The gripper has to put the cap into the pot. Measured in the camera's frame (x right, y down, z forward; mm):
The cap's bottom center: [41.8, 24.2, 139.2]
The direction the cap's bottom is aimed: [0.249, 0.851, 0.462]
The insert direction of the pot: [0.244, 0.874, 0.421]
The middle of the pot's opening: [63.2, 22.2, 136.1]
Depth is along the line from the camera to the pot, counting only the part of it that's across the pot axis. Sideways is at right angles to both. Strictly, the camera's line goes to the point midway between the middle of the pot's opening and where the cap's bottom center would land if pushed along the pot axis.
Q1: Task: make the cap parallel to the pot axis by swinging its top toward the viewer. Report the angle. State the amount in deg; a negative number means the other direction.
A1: -3

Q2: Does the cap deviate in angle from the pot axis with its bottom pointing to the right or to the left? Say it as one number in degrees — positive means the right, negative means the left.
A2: 0

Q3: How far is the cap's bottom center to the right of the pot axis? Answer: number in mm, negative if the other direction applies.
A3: -21.3
